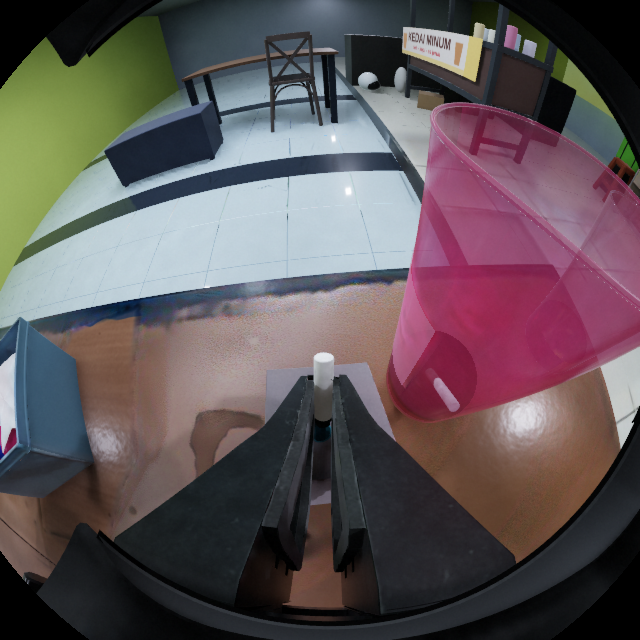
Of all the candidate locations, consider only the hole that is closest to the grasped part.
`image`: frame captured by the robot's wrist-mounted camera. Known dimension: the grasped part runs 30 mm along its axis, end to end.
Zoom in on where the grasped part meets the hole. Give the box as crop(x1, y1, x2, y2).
crop(250, 350, 390, 490)
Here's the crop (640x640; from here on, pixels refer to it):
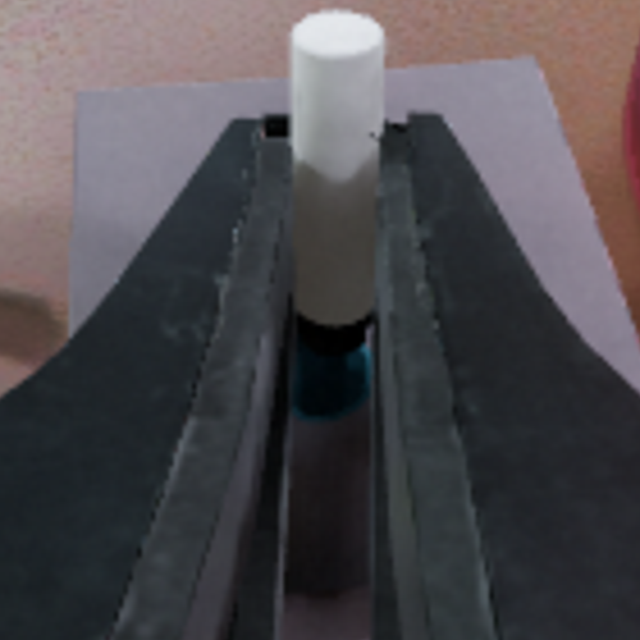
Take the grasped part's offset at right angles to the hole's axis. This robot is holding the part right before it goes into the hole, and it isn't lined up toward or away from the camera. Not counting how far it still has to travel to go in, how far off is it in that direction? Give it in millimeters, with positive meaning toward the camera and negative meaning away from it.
+1.8 mm
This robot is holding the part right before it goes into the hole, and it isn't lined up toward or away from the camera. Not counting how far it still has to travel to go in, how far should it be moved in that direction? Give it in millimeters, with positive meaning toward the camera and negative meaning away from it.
-1.8 mm
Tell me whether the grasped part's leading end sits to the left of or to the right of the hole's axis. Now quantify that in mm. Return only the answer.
Right, 0.5 mm
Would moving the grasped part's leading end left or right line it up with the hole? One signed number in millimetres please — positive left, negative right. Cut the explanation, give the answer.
0.5
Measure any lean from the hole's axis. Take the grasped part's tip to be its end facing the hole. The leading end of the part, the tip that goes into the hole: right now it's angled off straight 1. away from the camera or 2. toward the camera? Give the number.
2
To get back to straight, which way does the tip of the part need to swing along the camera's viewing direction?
Away from the camera
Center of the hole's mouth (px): (324, 375)
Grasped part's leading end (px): (331, 348)
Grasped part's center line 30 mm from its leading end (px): (335, 32)
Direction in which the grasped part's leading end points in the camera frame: [0.00, 0.94, 0.35]
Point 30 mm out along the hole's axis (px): (329, 144)
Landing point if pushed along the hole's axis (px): (330, 392)
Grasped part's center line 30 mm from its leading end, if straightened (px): (338, 90)
